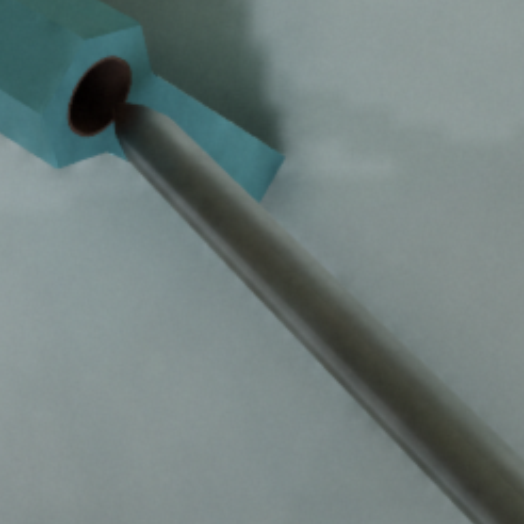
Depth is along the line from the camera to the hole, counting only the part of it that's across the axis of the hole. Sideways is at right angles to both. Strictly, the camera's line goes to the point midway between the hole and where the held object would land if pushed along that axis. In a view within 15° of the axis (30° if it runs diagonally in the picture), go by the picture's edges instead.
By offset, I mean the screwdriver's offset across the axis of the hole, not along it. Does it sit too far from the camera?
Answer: Yes.
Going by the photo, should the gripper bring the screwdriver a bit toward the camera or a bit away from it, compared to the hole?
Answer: A bit toward the camera, 4 mm.
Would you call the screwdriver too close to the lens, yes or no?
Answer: No
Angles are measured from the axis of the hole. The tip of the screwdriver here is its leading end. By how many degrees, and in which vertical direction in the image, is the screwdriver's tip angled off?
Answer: 9° up
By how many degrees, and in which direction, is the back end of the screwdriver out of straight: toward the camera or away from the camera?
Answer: 20°, toward the camera
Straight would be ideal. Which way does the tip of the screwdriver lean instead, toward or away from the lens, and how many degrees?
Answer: Away from the lens, 20°
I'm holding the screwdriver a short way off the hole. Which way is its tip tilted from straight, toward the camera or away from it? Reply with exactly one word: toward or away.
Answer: away
